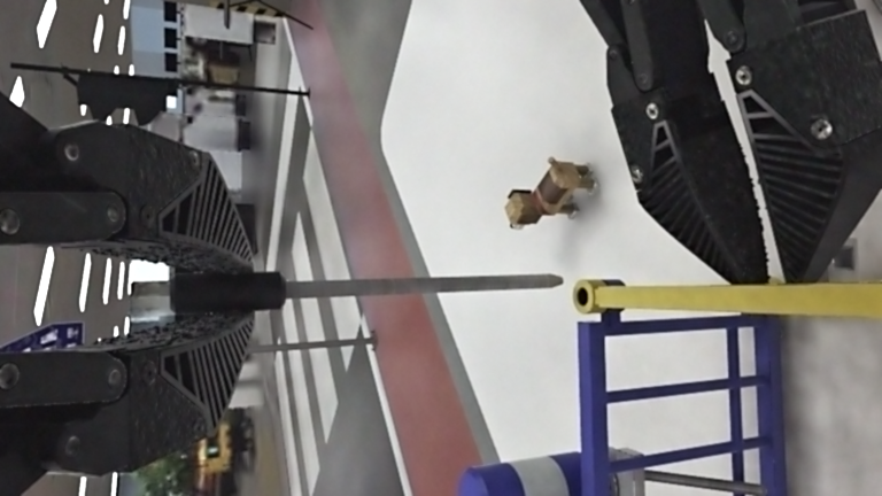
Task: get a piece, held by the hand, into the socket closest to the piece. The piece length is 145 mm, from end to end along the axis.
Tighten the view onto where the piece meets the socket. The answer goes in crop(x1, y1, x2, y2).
crop(470, 220, 600, 350)
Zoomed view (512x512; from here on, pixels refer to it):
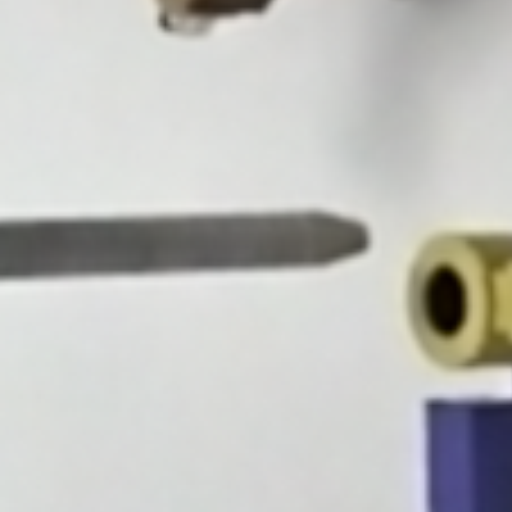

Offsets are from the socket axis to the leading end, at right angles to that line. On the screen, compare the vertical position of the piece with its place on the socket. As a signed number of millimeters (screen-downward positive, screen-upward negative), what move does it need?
+6.7 mm

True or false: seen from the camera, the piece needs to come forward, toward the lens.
True

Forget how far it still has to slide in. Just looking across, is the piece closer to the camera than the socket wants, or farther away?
farther away
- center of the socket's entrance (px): [445, 301]
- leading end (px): [361, 237]
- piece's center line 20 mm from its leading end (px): [191, 243]
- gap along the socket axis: 6.5 mm
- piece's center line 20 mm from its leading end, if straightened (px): [192, 241]
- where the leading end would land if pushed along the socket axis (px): [413, 236]
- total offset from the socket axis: 8.3 mm
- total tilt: 1.0 deg
